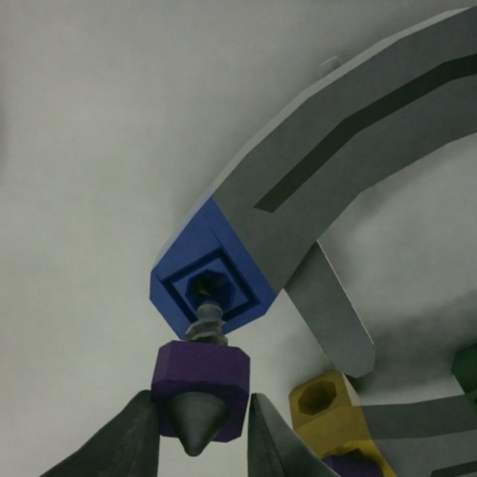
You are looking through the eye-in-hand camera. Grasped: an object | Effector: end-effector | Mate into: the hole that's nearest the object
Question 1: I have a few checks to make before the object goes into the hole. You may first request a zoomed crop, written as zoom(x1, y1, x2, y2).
zoom(130, 260, 280, 410)
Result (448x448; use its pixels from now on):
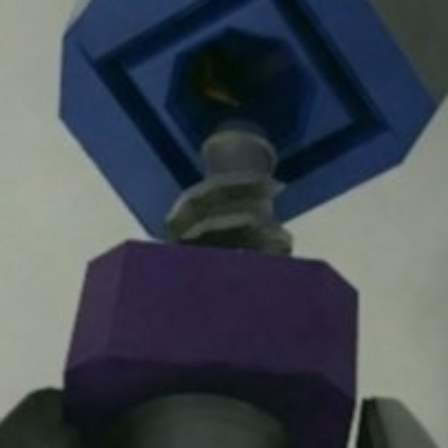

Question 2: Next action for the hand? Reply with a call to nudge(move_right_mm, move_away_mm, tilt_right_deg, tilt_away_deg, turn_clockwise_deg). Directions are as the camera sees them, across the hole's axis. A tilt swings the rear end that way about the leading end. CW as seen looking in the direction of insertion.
nudge(-0.4, -3.6, 0, -14, 0)
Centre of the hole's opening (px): x=241, y=96
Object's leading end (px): x=240, y=138
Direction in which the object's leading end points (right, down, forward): [0.04, -0.57, 0.82]
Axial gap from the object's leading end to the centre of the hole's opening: 1.5 mm
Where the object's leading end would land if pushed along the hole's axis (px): x=241, y=130
